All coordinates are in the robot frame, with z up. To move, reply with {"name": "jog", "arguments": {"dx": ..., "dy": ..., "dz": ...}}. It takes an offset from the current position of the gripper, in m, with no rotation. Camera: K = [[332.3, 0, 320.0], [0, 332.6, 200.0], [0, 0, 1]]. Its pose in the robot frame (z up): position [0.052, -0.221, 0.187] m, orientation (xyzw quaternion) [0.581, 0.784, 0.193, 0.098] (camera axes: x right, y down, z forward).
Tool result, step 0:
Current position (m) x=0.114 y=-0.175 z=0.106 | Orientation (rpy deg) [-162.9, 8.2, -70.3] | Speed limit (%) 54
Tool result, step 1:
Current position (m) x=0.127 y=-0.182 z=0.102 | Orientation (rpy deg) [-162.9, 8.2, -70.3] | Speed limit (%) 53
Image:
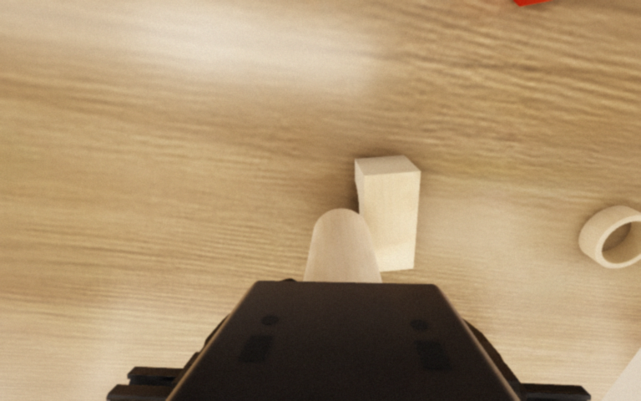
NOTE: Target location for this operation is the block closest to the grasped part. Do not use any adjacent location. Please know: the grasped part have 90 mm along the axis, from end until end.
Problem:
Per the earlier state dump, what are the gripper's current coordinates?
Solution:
x=0.127 y=-0.182 z=0.102

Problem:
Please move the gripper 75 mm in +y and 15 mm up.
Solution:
{"name": "jog", "arguments": {"dx": 0.000, "dy": 0.075, "dz": 0.015}}
